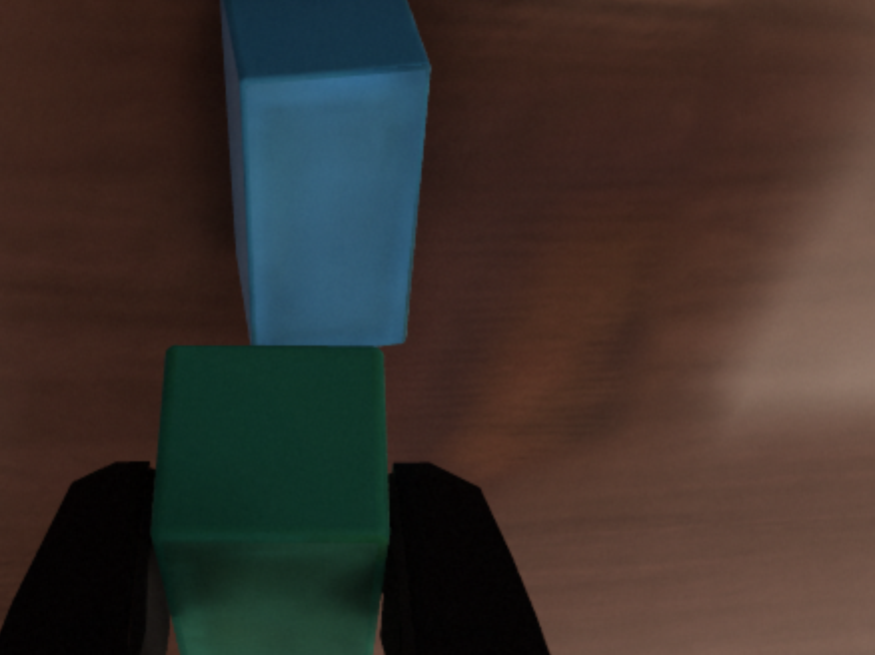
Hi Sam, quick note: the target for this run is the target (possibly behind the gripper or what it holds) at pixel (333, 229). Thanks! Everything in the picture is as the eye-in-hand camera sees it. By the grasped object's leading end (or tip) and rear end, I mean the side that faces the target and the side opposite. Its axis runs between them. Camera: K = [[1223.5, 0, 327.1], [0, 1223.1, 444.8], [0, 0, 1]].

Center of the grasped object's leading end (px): (278, 455)
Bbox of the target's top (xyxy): [236, 62, 435, 363]
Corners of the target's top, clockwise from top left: (236, 79), (435, 62), (407, 346), (251, 363)
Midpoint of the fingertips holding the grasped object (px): (274, 498)
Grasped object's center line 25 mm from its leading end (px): (275, 607)
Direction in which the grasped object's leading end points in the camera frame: [-0.01, -0.86, 0.50]

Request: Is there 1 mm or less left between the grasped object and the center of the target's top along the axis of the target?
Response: No
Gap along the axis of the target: 34.8 mm
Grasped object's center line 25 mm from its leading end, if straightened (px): (302, 594)
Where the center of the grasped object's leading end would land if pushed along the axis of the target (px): (249, 295)

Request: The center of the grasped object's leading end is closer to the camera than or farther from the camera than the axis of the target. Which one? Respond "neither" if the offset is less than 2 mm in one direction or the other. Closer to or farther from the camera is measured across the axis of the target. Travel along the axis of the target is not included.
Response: Farther

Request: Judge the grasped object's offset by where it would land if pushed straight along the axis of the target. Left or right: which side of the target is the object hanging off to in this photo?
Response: left

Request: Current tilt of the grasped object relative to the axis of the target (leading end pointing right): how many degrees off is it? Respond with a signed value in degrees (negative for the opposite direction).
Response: 10

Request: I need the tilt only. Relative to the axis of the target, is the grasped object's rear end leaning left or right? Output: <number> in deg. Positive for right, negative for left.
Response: -10

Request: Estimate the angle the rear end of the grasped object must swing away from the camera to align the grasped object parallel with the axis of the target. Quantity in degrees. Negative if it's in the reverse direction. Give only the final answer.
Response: -7
